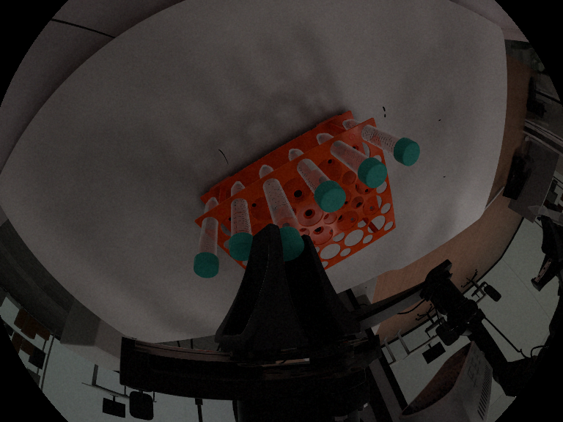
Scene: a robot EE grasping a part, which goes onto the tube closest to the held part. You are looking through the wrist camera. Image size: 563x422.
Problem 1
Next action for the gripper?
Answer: Tilt the part's rear end 5 deg left, pivoting on its leading end. Move the part 4.6 mm right and 0.8 mm to the near side. Then push it straight on.
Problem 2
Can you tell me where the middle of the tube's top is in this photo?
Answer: (286, 225)
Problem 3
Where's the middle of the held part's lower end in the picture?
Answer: (284, 239)
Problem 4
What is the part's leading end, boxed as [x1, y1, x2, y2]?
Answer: [268, 226, 299, 251]
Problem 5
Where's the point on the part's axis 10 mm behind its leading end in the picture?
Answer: (289, 249)
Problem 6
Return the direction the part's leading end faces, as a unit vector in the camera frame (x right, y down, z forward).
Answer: [-0.30, -0.52, 0.80]
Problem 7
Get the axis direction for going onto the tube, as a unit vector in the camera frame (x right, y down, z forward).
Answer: [-0.21, -0.54, 0.81]
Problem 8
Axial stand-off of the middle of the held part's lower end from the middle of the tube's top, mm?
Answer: 11.6 mm
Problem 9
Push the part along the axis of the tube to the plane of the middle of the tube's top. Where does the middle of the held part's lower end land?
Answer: (280, 228)
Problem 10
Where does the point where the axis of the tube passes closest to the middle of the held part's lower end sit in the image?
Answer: (290, 236)
